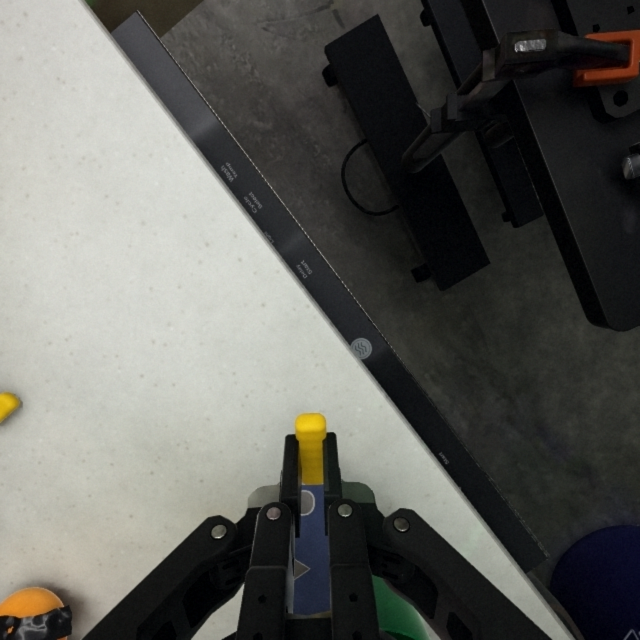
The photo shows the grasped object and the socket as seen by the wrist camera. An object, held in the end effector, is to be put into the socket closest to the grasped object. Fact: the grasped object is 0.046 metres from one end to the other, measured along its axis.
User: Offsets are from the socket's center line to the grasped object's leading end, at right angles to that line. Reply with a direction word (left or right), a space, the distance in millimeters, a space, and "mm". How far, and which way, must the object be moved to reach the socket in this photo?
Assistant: left 9 mm
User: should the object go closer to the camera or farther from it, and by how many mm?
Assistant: farther from the camera, 7 mm
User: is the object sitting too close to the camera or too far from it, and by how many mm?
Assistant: too close to the camera, 7 mm
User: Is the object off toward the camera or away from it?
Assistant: toward
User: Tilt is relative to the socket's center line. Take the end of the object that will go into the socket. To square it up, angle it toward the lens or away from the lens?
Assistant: Away from the lens
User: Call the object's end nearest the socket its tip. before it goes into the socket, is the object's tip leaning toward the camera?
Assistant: yes
